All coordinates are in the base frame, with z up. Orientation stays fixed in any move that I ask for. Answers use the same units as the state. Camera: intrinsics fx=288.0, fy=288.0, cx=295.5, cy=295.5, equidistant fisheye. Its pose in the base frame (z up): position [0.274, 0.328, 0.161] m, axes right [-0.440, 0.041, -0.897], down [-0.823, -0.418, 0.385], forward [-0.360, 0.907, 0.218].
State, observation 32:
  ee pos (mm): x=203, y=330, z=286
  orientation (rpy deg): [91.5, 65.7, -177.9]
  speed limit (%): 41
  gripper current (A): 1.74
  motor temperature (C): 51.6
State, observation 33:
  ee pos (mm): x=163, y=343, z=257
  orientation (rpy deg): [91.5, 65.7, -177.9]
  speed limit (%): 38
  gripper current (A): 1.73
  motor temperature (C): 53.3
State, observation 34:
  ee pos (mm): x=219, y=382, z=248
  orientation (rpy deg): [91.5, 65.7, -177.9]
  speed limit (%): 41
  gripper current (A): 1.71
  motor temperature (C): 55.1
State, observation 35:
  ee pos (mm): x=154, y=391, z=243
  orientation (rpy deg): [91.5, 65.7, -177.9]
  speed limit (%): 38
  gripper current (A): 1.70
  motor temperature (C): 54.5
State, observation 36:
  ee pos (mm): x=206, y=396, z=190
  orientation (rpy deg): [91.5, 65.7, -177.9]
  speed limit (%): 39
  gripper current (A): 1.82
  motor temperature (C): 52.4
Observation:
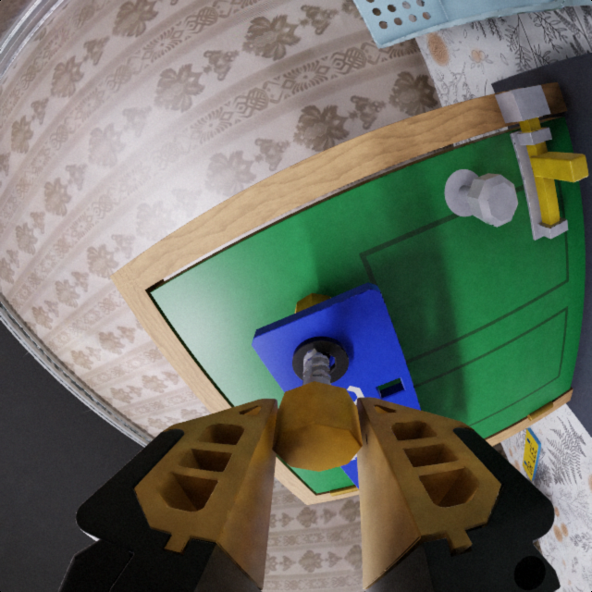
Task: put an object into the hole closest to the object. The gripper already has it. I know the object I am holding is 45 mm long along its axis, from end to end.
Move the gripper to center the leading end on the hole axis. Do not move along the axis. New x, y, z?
x=200, y=396, z=191
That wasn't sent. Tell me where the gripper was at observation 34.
x=219, y=382, z=248
